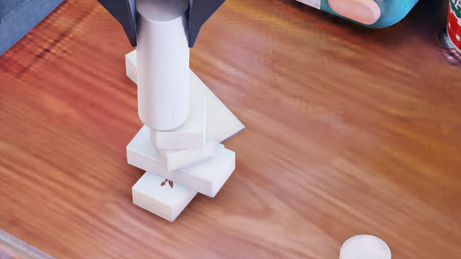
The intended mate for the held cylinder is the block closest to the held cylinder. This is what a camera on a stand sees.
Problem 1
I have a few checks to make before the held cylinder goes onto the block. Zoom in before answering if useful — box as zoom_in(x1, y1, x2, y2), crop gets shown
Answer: zoom_in(60, 10, 260, 210)
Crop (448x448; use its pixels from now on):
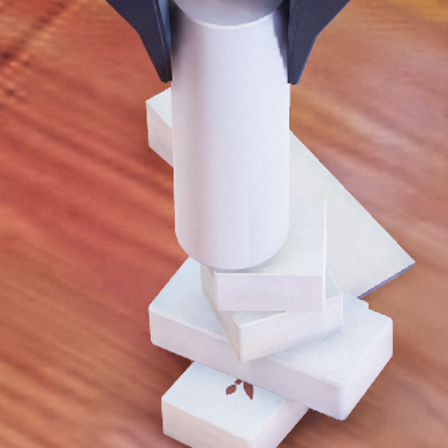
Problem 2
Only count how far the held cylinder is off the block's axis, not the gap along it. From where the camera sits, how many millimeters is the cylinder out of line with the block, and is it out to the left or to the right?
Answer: 10.2 mm, to the left
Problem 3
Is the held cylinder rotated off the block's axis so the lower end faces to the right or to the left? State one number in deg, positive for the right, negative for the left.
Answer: 0
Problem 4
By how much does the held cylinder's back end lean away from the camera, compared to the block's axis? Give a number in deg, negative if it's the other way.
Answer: -3
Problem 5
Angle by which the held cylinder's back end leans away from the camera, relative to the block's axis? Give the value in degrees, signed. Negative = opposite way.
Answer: -3
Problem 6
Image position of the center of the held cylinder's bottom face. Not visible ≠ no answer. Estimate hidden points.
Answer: (232, 228)
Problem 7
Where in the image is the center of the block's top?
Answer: (270, 234)
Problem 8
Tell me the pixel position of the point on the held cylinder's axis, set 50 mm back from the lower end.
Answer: (227, 98)
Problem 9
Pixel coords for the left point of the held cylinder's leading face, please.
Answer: (175, 230)
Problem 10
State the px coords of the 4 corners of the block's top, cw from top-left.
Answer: (218, 195), (326, 195), (324, 274), (213, 274)
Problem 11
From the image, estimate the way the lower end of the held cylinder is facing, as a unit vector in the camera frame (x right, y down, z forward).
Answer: [-0.01, 0.66, 0.75]
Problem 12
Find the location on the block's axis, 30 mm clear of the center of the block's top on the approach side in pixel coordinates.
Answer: (267, 153)
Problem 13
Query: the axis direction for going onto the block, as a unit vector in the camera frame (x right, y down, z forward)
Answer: [0.00, 0.70, 0.72]
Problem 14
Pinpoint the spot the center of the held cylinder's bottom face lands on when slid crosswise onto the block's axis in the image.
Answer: (270, 226)
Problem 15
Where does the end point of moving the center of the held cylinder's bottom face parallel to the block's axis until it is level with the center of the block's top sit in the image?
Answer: (232, 236)
